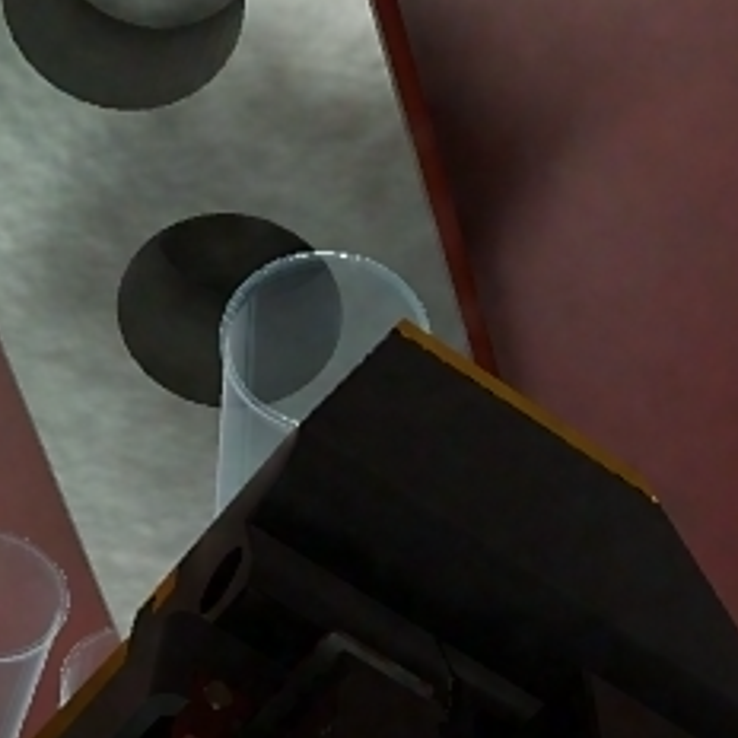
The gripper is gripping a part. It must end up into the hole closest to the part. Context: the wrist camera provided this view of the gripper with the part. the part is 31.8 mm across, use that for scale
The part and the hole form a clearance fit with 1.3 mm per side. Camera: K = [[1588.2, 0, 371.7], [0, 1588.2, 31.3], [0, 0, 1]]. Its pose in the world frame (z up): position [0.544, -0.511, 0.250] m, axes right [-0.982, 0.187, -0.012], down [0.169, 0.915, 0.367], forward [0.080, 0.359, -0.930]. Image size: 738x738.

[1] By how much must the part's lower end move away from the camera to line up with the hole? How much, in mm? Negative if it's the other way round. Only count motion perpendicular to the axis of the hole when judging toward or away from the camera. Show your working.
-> Leading end at (325, 341), hole at (229, 313)
Gap along the axis ≈ 2.9 mm
Pushed straight in, it lands at (326, 331)
Its miss has a component of 6.1 px away from the camera
Scale that way ≈ 5.64 px/mm
Offset = 6.1 / 5.64 = 1.1 mm
Final answer: -1.1
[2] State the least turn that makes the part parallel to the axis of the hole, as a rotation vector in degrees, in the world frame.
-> [0, 0, 0]
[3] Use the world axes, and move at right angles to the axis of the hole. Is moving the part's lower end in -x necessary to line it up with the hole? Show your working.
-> Move right ≈ -15.0 mm, along [-0.95, 0.31, 0.00]
Move away from the camera ≈ -1.1 mm, along [0.31, 0.95, 0.00]
x: -15.0 × -0.95 + -1.1 × 0.31 = 13.9 mm
Final answer: no
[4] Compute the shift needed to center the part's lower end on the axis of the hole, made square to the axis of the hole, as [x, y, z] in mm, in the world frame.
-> [13.9, -5.7, 0.0]
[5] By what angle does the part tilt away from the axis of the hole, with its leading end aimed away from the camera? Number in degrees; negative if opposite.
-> 0
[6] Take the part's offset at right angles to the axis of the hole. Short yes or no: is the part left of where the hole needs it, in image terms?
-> No
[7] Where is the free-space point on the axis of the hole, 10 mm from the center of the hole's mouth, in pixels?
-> (223, 349)
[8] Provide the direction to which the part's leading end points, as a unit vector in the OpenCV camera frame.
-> [0.01, -0.37, 0.93]
